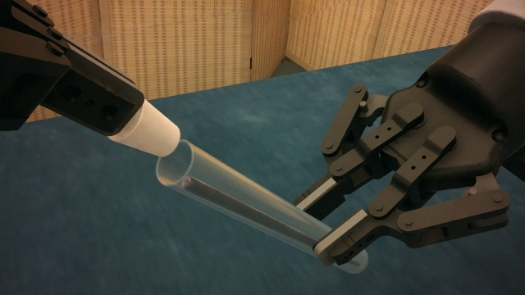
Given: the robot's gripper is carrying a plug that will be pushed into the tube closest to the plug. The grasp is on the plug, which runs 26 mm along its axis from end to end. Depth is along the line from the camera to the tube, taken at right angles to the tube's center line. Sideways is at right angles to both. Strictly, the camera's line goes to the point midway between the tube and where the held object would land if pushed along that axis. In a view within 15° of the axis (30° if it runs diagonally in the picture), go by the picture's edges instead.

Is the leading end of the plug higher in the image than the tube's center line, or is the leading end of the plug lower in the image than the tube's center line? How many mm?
Higher, 6.4 mm

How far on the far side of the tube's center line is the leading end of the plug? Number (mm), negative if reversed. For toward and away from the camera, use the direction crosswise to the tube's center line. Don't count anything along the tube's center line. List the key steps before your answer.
Leading end at (167, 141), tube at (173, 162)
Gap along the axis ≈ 1.7 mm
Pushed straight in, it lands at (170, 142)
Its miss has a component of 13.1 px away from the camera
Scale that way ≈ 1.55 px/mm
Offset = 13.1 / 1.55 = 8.5 mm
So: 8.5

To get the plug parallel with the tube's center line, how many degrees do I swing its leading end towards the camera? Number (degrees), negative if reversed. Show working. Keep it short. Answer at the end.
If it were straight, the plug would be seen about 50° from end-on
It's seen about 50° from end-on
Its tail end leans 50 - 50 = 0°
So: 0
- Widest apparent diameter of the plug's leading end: 36 px
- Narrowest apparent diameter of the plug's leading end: 23 px
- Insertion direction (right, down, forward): [0.53, 0.39, 0.76]
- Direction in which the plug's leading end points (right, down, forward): [0.53, 0.37, 0.76]
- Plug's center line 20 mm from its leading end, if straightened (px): (134, 121)
